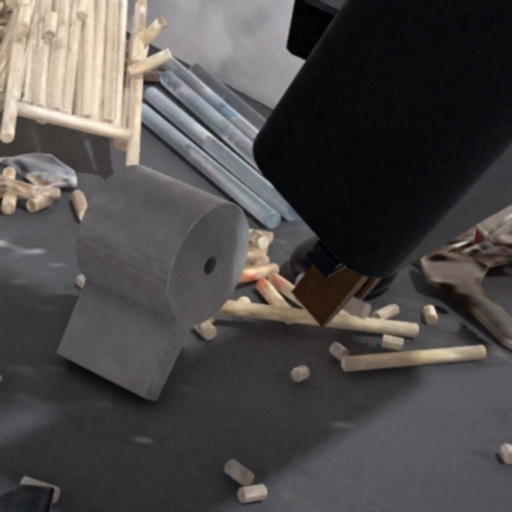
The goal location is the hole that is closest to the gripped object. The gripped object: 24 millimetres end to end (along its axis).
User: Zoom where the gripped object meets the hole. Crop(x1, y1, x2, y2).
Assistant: crop(180, 150, 400, 370)
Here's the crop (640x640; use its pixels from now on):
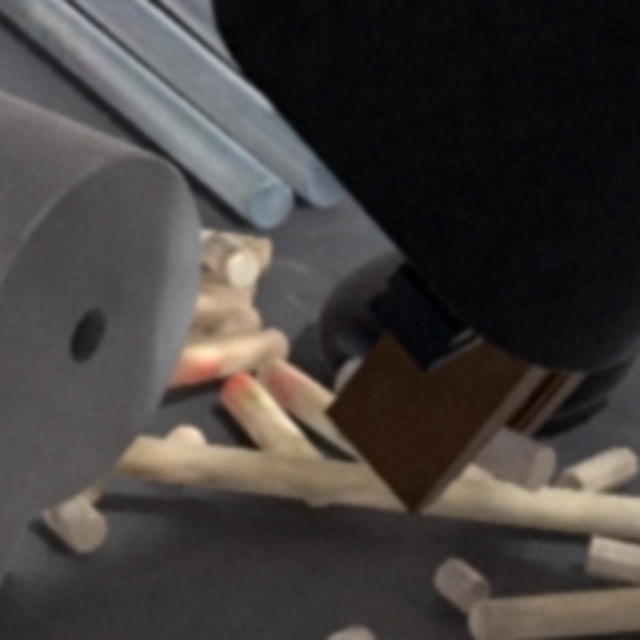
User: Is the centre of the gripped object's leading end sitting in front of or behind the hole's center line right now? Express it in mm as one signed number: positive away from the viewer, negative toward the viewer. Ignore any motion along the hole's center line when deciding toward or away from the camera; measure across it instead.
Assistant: 0.1
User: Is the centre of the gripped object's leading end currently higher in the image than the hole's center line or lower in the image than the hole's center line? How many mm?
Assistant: 6.5 mm higher
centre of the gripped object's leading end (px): [347, 378]
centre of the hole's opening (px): [88, 335]
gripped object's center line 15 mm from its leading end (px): [471, 437]
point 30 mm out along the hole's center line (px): [328, 442]
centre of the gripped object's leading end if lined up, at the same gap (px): [320, 438]
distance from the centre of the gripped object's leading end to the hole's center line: 6.5 mm
